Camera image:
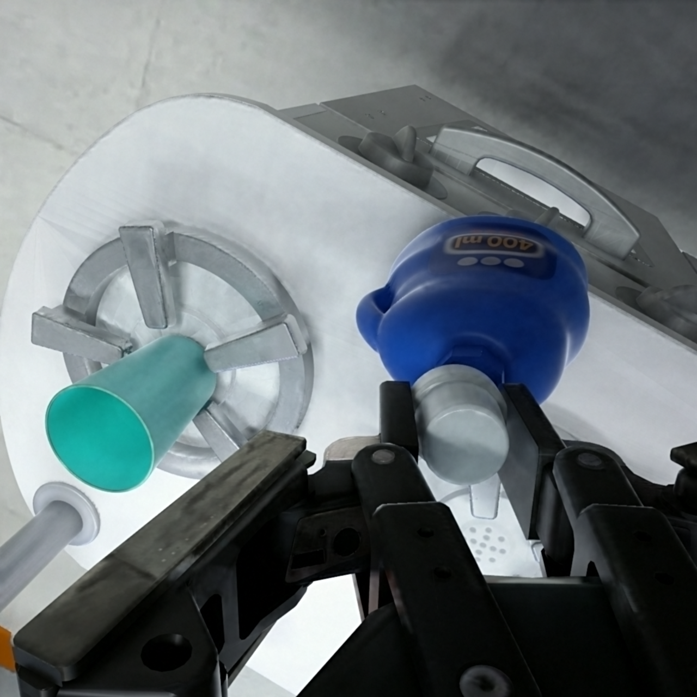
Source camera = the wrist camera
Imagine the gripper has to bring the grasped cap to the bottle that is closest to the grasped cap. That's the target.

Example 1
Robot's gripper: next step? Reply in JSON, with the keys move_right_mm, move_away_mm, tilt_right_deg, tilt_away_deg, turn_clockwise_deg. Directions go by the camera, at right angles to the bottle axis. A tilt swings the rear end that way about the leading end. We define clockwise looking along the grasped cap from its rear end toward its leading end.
{"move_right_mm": 2.0, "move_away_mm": -1.0, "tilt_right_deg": -11, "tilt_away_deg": 12, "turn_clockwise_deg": 0}
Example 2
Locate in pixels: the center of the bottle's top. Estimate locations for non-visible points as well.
[467, 388]
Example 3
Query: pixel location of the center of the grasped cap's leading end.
[452, 411]
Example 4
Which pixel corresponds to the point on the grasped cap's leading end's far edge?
[443, 456]
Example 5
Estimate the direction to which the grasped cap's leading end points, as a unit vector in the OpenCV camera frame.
[0.04, -0.24, 0.97]
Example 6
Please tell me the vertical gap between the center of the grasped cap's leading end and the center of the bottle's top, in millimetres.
12.9 mm
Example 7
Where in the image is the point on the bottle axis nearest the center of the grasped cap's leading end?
[461, 410]
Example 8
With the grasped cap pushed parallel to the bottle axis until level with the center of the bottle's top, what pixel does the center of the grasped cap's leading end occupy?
[458, 389]
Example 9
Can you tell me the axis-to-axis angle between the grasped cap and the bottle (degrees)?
16°
